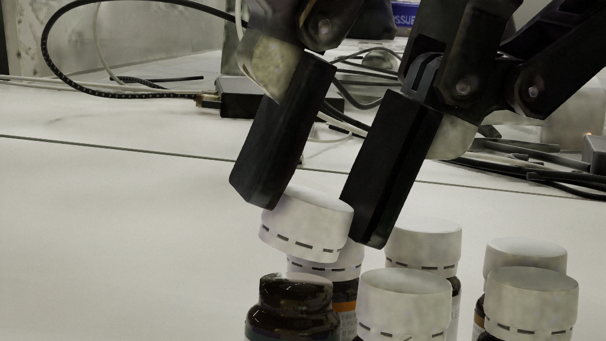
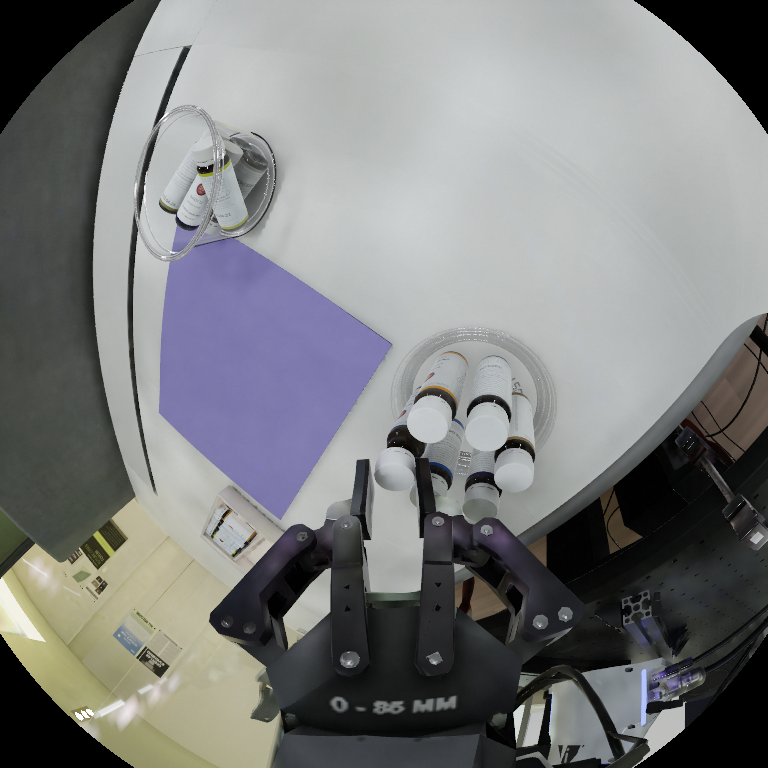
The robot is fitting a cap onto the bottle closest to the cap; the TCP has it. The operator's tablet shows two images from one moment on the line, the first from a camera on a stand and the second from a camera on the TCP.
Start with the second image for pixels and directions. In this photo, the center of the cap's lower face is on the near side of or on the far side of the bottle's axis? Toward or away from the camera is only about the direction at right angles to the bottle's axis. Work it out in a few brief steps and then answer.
The second image: leading end at (396, 460), bottle at (400, 454)
The first image: leading end at (297, 247), bottle at (296, 282)
Let g be the gap along the axis, d the offset away from the second image's camera, and s the offset to the right in the second image
s ≈ -0.5 mm
In the second image it looks 4.0 mm out along the axis: 0.68 g + 0.73 d = 4.0
In the first image it looks 8.6 mm out along the axis: 0.96 g - 0.28 d - 0.02 s = 8.6
Solving: g = 8.3 mm, d = -2.2 mm
Answer: Near side
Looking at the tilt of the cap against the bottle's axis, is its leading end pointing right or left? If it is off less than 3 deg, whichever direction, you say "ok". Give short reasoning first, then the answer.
Leading end at (396, 460)
10 mm back along its center line: (395, 473)
If it were straight, that would be at (390, 472)
The difference has a component of 4.6 px right
At about 1.89 px/mm, that's 4.6 / 1.89 = 2.4 mm
Its rear end leans asin(2.4 / 10) = 14° that way, so its leading end points left
Answer: Left
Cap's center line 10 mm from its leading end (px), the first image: (309, 209)
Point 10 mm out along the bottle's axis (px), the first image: (299, 243)
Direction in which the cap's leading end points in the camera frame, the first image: [-0.31, 0.94, 0.15]
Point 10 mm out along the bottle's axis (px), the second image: (395, 465)
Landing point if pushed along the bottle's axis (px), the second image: (401, 451)
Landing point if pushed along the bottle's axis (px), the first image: (295, 279)
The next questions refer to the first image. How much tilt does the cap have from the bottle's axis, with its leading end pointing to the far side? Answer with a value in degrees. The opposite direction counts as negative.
-1
